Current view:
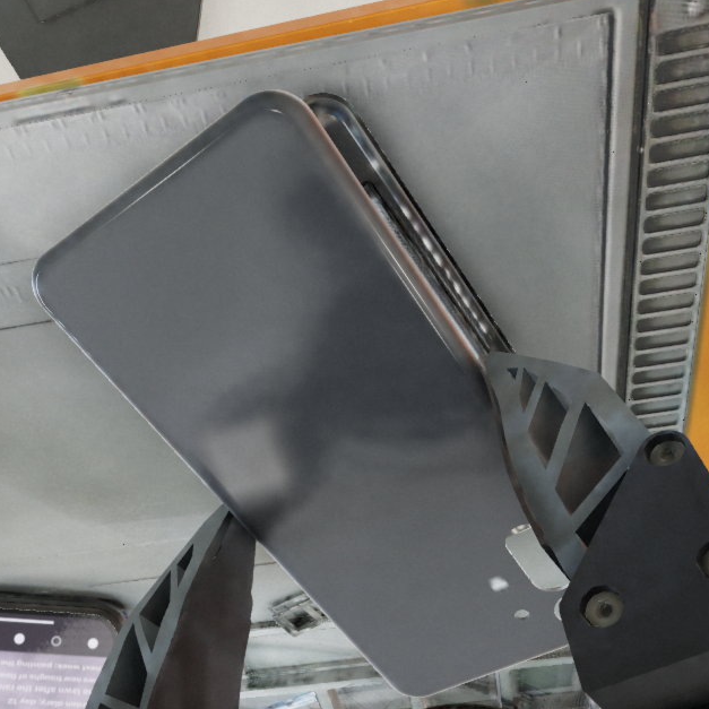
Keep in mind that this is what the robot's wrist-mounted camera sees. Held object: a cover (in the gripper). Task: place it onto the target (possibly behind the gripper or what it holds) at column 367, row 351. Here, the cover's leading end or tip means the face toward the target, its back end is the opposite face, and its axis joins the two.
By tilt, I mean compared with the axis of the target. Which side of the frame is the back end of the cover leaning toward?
Left
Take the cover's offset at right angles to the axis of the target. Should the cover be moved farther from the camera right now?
No
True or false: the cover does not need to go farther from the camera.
True
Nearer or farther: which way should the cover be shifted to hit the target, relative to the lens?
Nearer
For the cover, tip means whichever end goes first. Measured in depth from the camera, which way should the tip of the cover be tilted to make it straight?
Toward the camera
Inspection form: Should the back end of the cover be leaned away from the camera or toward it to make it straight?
The back end should be leaned 7° away from the camera.
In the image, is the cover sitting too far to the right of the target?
No
